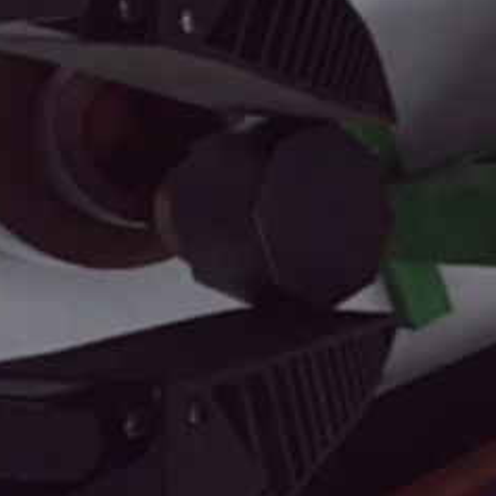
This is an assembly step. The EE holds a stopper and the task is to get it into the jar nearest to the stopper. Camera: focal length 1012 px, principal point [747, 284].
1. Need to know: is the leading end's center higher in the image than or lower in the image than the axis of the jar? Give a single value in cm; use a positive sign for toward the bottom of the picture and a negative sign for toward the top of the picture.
+1.42
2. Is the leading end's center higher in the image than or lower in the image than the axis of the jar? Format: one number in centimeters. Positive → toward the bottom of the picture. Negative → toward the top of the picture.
+1.42
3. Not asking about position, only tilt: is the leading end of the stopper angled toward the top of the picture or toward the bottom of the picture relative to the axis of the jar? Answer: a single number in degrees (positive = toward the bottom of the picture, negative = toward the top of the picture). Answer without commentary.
-3
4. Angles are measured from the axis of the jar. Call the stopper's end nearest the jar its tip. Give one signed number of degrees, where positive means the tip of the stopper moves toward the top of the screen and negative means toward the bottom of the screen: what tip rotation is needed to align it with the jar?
-3
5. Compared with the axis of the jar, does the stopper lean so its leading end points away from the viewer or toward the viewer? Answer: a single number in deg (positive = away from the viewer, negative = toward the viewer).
-17
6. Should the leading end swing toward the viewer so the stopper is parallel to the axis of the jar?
no
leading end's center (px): [202, 212]
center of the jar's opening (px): [159, 135]
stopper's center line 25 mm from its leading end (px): [312, 215]
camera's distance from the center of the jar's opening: 22.1 cm
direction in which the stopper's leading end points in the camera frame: [-0.94, -0.05, 0.35]
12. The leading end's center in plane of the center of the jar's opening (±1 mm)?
no
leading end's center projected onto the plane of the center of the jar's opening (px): [160, 212]
